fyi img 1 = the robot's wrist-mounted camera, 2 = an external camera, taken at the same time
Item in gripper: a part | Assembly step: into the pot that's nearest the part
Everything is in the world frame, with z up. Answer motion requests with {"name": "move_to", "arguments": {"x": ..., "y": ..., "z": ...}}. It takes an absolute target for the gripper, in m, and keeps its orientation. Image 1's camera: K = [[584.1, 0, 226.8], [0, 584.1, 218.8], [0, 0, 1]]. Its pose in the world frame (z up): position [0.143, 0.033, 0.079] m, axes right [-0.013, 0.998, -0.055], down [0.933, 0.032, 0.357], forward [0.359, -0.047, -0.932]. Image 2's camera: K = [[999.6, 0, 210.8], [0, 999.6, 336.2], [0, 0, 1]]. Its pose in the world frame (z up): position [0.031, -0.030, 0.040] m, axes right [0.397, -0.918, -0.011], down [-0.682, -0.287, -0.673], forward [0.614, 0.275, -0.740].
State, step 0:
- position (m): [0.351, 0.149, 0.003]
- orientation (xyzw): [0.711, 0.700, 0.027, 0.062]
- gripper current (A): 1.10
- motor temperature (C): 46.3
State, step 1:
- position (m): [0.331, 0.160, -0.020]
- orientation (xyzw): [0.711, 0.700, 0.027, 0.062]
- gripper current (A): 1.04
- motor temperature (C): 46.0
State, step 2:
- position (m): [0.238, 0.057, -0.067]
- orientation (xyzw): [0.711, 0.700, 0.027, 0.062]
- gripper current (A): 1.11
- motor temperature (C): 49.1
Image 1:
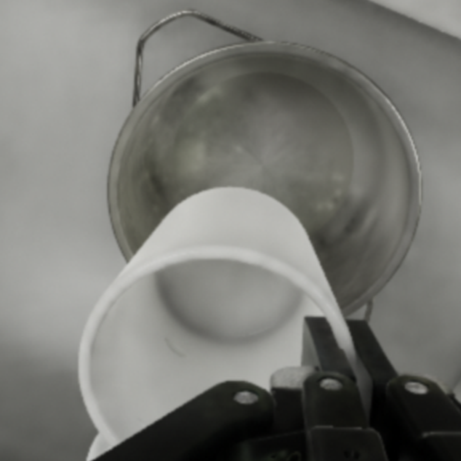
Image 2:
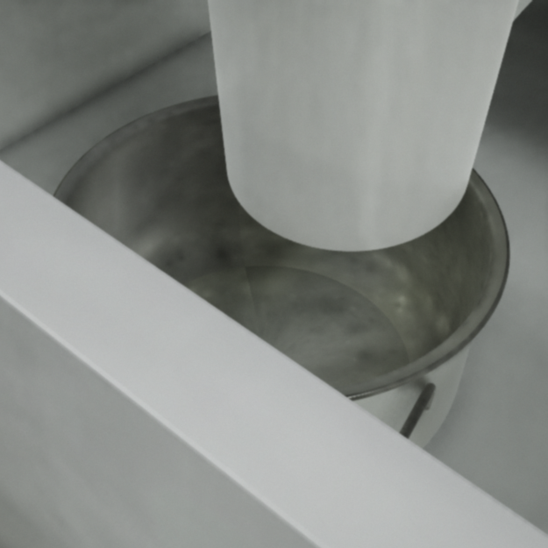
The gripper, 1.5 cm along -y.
{"name": "move_to", "arguments": {"x": 0.238, "y": 0.042, "z": -0.067}}
